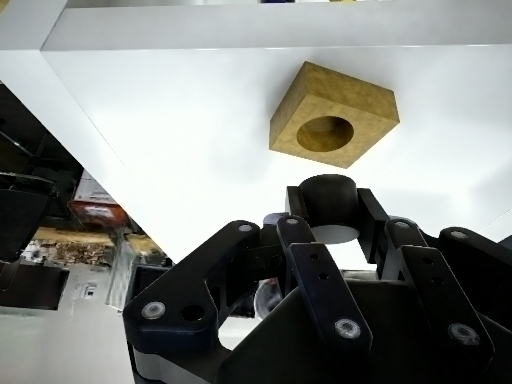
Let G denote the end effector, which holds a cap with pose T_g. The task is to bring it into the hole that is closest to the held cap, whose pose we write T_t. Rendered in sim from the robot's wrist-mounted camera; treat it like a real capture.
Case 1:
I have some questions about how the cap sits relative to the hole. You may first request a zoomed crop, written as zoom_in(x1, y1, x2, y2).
zoom_in(210, 70, 420, 280)
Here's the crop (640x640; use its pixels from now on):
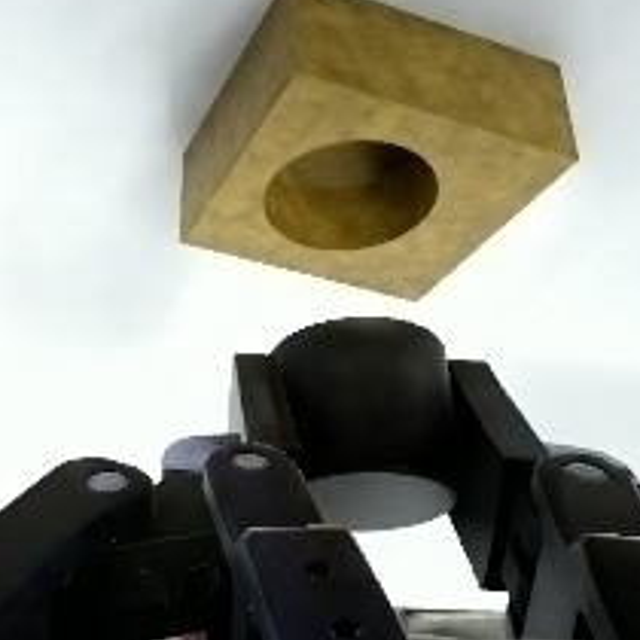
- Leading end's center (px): (354, 359)
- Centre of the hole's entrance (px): (349, 199)
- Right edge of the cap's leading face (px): (447, 353)
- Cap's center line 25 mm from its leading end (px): (363, 497)
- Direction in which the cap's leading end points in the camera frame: [0.05, -0.89, 0.46]
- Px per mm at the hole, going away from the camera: 3.4
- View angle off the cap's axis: 62°
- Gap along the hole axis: 30.9 mm
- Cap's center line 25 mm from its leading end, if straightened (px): (362, 495)
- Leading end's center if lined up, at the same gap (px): (358, 345)
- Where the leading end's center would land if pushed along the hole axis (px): (345, 216)
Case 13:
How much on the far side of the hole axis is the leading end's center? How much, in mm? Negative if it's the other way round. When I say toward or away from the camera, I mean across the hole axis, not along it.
+4.8
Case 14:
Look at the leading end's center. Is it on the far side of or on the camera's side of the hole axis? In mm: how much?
Far side, 4.8 mm
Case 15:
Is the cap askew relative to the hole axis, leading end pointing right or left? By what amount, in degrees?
0°
